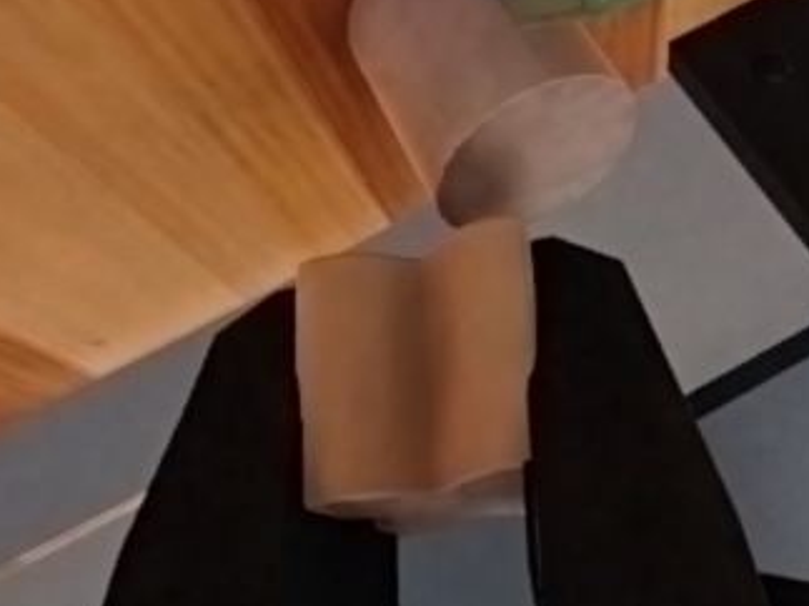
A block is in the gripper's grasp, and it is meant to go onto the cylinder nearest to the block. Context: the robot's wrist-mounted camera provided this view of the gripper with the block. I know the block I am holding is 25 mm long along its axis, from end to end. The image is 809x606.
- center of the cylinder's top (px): (540, 163)
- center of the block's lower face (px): (442, 283)
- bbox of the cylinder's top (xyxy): [436, 75, 638, 236]
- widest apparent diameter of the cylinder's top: 228 px
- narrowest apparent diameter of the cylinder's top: 119 px
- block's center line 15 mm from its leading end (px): (451, 409)
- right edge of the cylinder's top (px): (638, 106)
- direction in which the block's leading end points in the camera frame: [-0.12, -0.88, 0.45]
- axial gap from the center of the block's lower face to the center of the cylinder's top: 10.7 mm
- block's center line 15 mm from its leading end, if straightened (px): (499, 394)
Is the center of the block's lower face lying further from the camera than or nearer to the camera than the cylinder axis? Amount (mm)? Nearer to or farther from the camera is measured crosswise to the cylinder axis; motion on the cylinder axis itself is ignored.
5.4 mm nearer
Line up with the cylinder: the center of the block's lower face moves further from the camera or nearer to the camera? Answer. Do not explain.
further
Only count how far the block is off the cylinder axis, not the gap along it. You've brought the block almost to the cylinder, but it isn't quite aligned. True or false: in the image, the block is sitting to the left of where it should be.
True
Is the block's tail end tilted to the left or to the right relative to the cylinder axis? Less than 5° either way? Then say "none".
left
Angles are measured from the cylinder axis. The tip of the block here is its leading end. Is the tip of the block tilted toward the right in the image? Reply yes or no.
yes
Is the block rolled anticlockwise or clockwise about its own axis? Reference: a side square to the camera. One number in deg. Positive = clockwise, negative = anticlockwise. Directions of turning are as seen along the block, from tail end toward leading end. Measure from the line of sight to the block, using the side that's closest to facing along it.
-18
